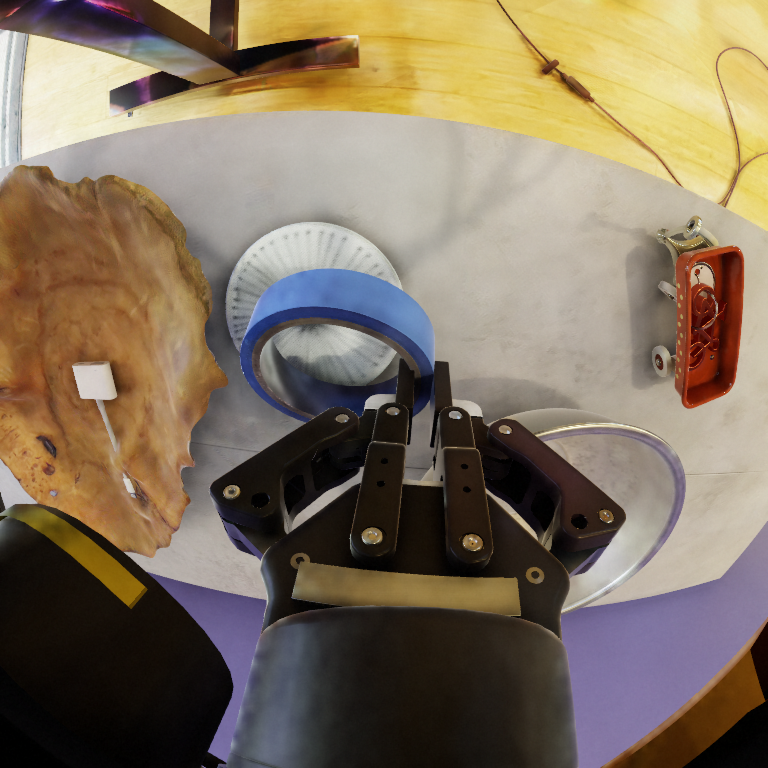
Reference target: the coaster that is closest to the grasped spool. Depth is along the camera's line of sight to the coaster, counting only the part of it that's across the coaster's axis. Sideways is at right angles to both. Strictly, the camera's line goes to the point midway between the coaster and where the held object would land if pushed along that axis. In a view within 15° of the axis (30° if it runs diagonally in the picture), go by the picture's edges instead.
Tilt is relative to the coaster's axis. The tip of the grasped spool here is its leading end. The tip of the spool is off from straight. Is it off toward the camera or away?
toward
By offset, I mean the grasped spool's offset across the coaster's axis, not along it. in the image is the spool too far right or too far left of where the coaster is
too far right
